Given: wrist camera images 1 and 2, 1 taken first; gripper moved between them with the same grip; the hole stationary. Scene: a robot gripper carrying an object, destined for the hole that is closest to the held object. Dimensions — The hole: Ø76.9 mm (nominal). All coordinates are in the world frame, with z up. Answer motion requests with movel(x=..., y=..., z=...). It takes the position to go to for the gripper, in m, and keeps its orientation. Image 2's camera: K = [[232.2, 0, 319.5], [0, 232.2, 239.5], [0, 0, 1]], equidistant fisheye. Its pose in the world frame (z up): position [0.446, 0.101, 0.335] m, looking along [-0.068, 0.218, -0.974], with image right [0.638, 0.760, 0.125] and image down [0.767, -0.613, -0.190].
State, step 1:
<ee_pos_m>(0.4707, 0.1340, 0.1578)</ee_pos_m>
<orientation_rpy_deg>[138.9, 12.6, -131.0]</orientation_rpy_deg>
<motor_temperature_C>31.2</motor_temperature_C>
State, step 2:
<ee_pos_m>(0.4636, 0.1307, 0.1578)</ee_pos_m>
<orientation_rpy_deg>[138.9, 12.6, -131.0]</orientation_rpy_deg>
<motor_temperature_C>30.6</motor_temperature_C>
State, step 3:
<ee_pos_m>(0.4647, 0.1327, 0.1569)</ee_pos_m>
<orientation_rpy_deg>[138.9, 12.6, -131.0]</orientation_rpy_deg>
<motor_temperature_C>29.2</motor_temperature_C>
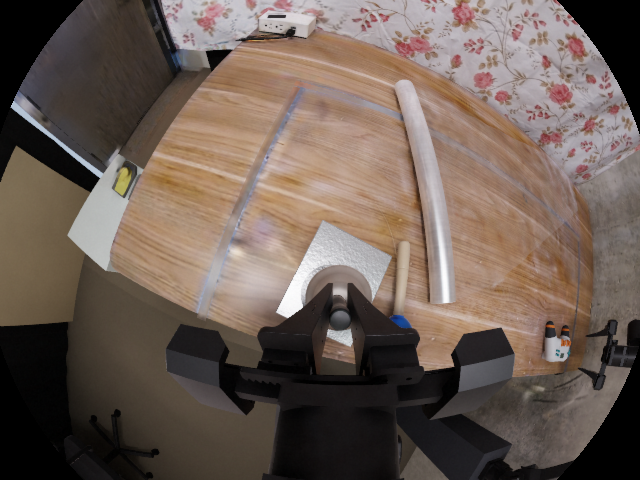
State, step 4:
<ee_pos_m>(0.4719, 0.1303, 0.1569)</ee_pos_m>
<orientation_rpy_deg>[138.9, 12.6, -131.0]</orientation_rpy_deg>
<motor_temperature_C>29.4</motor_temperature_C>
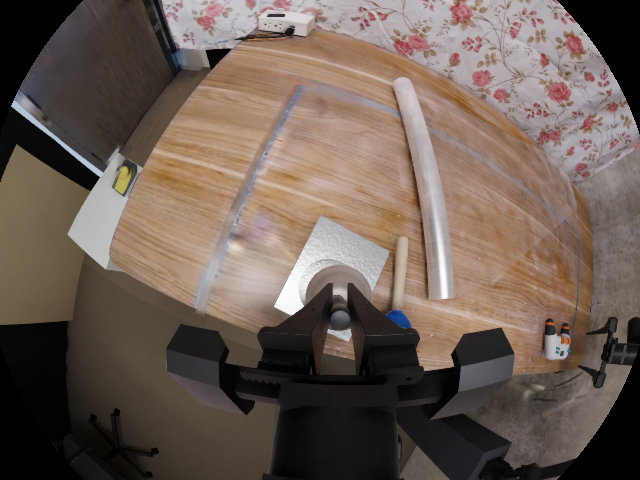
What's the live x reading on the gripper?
0.4719
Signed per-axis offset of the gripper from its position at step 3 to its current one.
(0.0072, -0.0024, 0.0000)
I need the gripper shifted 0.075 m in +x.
movel(x=0.5469, y=0.1303, z=0.1569)
